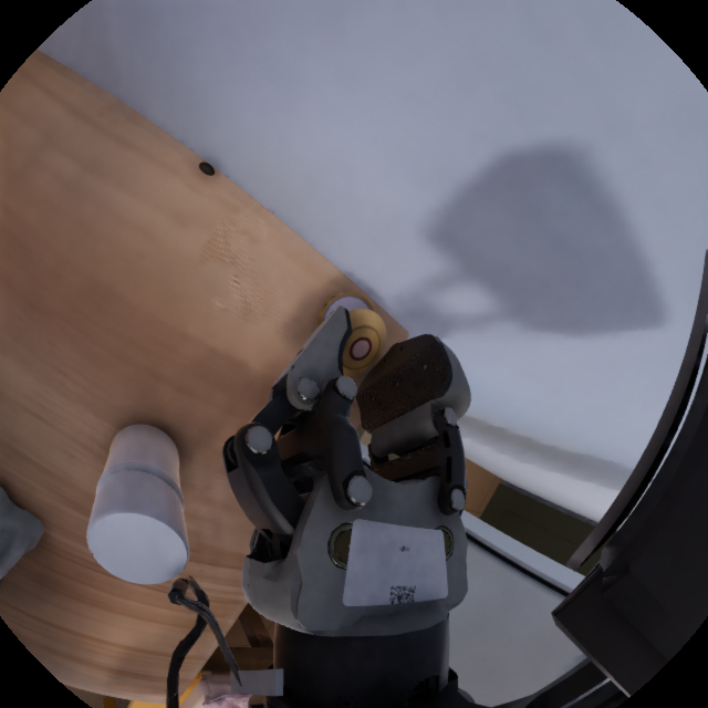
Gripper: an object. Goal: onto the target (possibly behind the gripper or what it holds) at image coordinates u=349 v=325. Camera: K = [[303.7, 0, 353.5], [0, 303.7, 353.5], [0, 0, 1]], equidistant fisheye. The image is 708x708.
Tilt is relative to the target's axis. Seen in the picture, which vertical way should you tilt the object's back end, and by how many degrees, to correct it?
Up, 16°

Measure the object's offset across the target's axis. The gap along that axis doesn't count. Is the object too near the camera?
Yes

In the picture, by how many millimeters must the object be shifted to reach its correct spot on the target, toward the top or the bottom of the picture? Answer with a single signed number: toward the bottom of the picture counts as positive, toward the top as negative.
-9.2 mm
